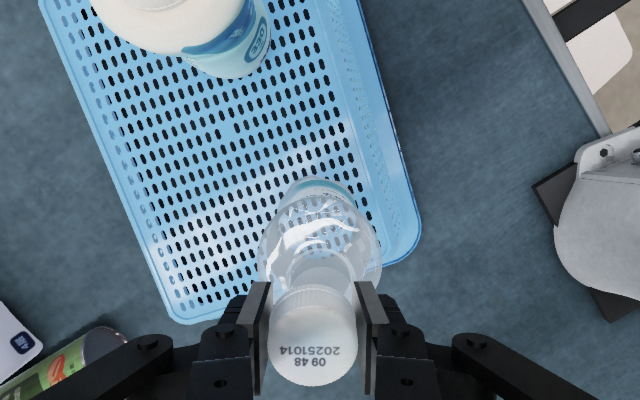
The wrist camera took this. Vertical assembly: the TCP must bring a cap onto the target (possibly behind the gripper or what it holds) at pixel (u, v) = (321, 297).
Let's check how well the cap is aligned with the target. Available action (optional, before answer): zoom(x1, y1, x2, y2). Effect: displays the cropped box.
zoom(210, 220, 390, 400)
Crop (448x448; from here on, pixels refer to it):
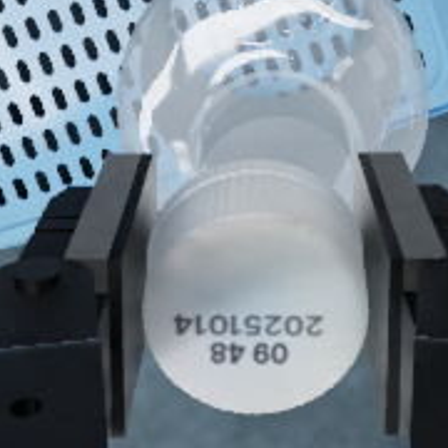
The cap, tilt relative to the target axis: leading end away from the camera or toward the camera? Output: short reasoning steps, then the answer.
If it were straight, the cap would be seen about 27° from end-on
It's seen about 31° from end-on
Its tail end leans 31 - 27 = 4° away from the camera, so its leading end points toward the camera
So: toward
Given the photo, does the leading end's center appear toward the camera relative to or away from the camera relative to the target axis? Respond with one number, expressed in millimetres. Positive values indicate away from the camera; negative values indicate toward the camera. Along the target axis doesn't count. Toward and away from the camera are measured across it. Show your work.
Leading end at (256, 258), target at (277, 193)
Gap along the axis ≈ 14.6 mm
Pushed straight on, it lands at (256, 214)
Its miss has a component of 19.9 px away from the camera
Scale that way ≈ 6.12 px/mm
Offset = 19.9 / 6.12 = 3.3 mm
So: 3.3
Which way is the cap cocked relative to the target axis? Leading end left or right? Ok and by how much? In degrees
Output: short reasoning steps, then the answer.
Leading end at (256, 258)
10 mm back along its center line: (255, 298)
If it were straight, that would be at (255, 293)
The difference has a component of 0.3 px left
At about 7.63 px/mm, that's 0.3 / 7.63 = 0.0 mm
Its tail end leans asin(0.0 / 10) = 0° that way
So: 0 deg
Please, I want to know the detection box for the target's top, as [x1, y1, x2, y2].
[196, 116, 358, 269]
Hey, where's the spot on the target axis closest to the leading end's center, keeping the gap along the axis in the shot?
(279, 236)
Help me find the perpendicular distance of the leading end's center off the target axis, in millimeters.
4.6
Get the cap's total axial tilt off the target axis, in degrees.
4
